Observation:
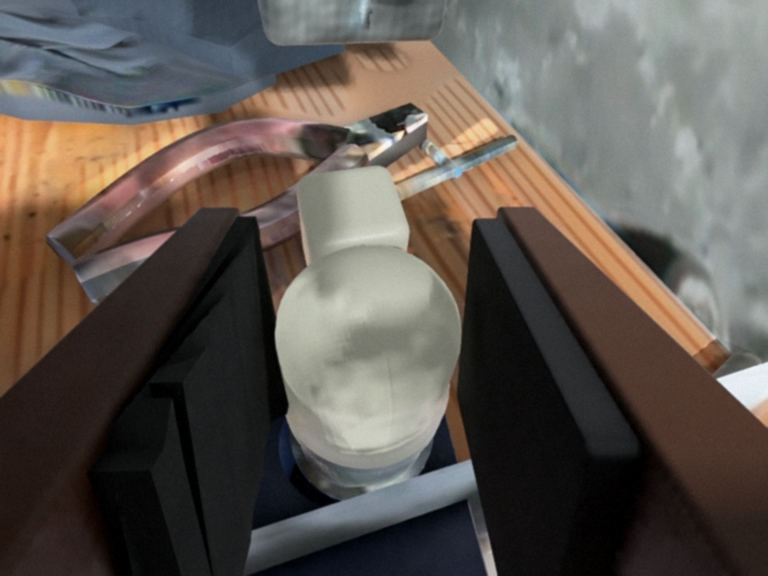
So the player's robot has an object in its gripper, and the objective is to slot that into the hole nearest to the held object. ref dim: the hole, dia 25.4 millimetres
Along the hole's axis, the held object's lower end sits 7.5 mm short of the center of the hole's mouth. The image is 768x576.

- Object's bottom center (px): (362, 428)
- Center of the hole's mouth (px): (349, 439)
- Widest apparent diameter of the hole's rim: 140 px
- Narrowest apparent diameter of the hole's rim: 131 px
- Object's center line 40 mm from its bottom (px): (370, 312)
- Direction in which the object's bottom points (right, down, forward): [-0.06, 0.53, 0.84]
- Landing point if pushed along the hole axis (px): (360, 447)
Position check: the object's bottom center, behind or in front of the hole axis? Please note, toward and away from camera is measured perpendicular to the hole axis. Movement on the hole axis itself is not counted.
In front
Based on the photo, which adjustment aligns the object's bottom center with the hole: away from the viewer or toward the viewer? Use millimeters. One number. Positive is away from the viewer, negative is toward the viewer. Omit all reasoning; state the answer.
1.6
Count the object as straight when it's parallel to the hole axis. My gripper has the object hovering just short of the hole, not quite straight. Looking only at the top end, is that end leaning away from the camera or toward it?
Toward the camera.
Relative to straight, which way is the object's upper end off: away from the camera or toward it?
Its upper end is off toward the camera.
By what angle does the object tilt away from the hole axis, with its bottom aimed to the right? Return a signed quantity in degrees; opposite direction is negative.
0
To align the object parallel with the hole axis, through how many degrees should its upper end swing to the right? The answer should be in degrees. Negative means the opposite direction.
0
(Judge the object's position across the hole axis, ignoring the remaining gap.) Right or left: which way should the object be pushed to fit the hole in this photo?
It should be pushed to the left.
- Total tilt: 9 degrees
